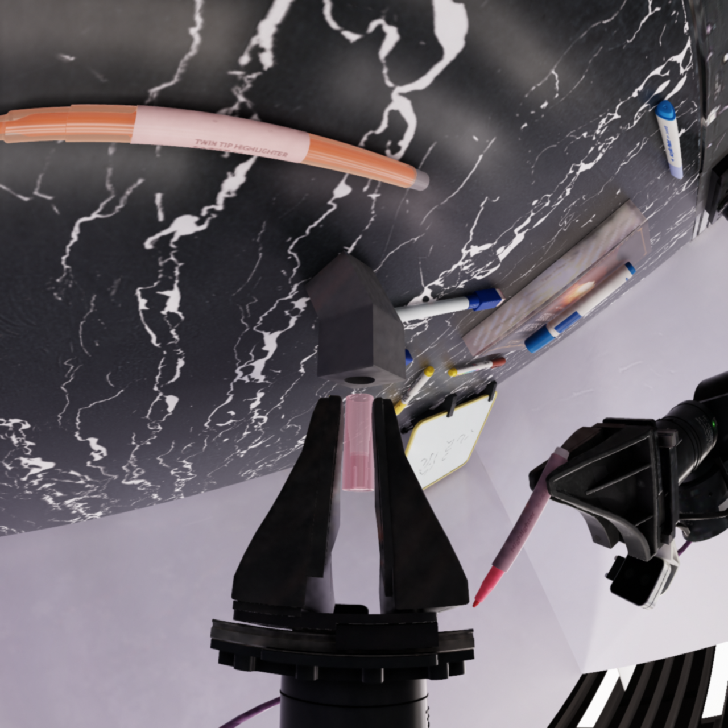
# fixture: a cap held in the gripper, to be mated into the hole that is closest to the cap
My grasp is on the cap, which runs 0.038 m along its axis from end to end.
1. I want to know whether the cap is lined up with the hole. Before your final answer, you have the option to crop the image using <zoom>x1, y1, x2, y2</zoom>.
<zoom>280, 340, 440, 500</zoom>
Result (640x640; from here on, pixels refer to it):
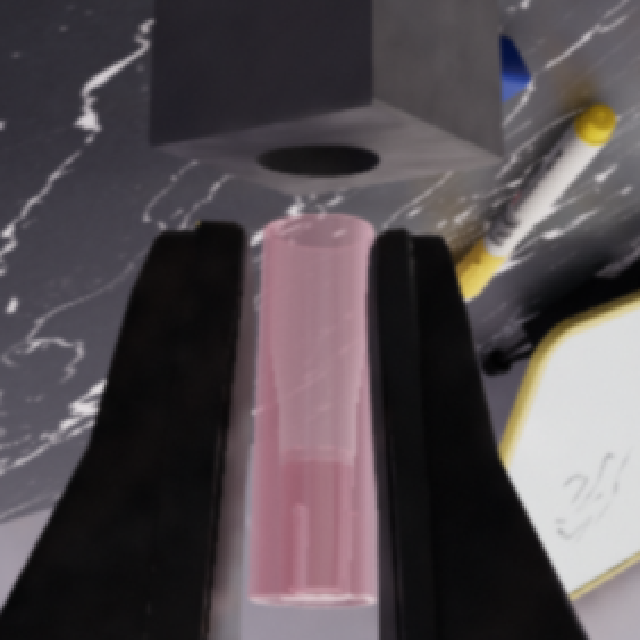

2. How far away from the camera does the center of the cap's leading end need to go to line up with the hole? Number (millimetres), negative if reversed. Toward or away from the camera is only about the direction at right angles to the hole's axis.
+3.9

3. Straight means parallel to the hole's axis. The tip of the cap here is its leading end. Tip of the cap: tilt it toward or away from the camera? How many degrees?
Toward, 7°

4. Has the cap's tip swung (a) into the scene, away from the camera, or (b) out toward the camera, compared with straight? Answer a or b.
a

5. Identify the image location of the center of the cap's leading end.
(320, 231)

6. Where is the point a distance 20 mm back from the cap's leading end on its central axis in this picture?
(317, 419)

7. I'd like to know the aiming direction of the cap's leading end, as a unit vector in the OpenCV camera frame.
[0.01, -0.91, 0.42]

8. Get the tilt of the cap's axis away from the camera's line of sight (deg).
71

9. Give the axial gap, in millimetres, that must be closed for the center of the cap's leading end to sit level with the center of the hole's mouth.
8.6 mm

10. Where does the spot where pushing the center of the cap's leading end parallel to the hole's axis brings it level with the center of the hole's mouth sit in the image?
(320, 152)
